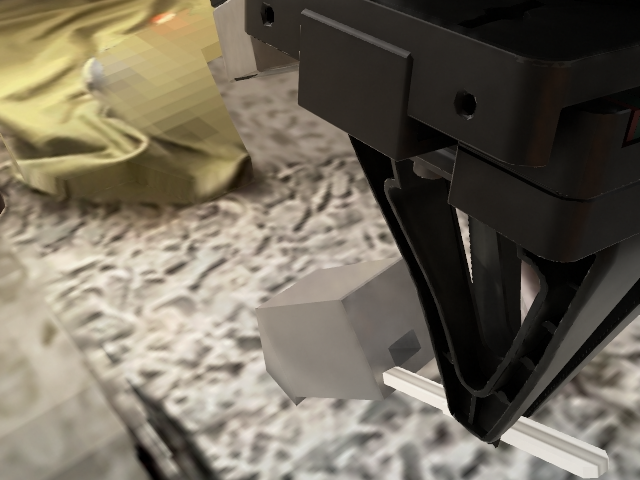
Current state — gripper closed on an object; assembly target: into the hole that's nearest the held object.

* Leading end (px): [389, 374]

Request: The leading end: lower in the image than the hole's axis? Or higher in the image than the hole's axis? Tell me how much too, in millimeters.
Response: Lower, 7.1 mm

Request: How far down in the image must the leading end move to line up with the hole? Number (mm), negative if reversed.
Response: -7.1
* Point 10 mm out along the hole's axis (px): [430, 347]
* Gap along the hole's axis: 1.9 mm
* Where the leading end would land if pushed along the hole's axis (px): [384, 374]

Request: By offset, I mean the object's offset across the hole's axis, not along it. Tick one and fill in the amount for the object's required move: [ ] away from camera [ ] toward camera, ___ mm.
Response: Away from camera, 8.0 mm

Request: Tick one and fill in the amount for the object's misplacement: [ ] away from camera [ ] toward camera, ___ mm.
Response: Toward camera, 8.0 mm
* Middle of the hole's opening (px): [405, 348]
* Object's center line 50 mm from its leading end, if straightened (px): [545, 375]

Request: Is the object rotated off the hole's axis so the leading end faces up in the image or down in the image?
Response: Up

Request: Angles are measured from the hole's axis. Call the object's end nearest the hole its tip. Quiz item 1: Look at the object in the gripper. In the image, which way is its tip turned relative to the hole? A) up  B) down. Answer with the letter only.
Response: A
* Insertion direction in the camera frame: [-0.62, 0.13, 0.78]
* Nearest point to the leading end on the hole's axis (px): [409, 348]
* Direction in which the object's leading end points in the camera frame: [-0.58, -0.15, 0.80]

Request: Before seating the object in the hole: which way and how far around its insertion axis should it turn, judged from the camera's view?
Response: counterclockwise 7°

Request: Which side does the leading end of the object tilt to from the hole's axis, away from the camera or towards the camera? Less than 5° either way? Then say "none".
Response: none

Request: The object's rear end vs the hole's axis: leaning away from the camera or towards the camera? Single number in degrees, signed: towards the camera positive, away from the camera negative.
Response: +1
